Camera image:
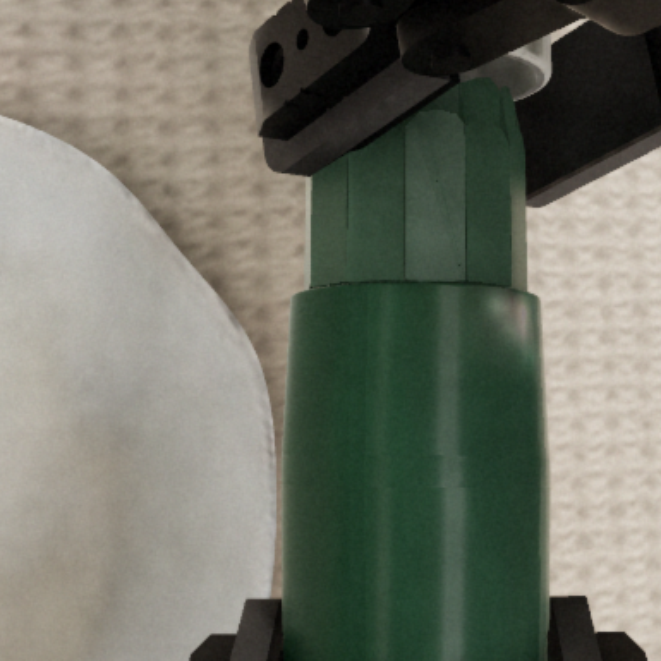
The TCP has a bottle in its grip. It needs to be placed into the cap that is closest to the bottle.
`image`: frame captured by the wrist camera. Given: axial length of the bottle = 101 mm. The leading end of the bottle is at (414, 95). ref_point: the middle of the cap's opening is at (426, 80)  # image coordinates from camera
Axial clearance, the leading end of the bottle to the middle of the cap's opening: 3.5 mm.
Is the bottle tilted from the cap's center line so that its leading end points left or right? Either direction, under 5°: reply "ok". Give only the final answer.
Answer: ok
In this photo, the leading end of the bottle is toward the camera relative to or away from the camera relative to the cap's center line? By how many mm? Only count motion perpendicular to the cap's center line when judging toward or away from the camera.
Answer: 4.0 mm toward
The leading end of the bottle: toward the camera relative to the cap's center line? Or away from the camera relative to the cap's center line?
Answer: Toward
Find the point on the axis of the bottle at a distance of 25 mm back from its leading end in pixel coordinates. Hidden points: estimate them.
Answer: (414, 256)
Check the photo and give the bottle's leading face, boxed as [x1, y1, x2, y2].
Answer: [318, 66, 513, 119]
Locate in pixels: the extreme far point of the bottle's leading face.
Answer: (414, 119)
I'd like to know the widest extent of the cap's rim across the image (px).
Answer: 220
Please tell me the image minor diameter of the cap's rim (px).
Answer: 62
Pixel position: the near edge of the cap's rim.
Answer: (427, 47)
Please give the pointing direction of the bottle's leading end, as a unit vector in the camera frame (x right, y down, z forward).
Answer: [0.01, -0.98, 0.22]
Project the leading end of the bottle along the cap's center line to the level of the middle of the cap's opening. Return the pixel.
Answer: (414, 73)
